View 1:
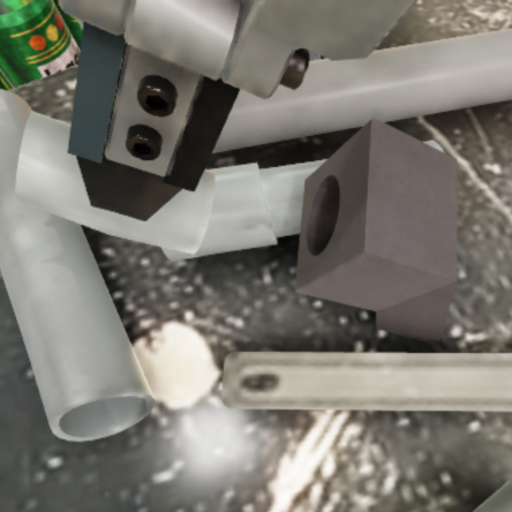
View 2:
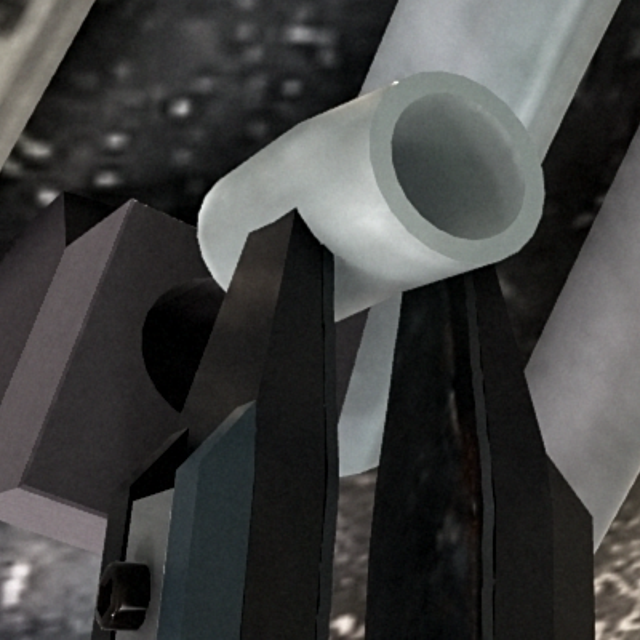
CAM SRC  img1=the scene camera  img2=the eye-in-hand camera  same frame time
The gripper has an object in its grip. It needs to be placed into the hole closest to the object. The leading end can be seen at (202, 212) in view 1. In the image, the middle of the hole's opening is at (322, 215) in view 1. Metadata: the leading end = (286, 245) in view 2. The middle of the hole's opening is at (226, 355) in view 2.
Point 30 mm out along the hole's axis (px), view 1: (216, 178)
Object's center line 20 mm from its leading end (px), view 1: (114, 184)
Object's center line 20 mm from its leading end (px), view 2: (372, 205)
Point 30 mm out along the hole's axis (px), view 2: (332, 311)
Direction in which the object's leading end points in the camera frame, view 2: [-0.52, 0.33, 0.79]
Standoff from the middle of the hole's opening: 31.0 mm
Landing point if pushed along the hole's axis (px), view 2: (184, 299)
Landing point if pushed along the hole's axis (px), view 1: (312, 246)
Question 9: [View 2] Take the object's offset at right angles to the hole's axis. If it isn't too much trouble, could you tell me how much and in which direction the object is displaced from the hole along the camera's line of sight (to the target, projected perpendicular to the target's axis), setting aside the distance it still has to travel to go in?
2.4 mm toward the camera
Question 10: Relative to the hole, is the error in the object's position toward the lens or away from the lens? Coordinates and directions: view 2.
Toward the lens
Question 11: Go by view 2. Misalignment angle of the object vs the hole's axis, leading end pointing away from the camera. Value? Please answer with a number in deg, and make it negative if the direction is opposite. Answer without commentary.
1
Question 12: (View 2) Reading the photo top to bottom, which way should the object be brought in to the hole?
Toward the bottom
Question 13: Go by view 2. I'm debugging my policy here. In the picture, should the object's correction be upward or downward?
Downward
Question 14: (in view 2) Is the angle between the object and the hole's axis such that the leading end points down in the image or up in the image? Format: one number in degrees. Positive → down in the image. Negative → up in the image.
-1
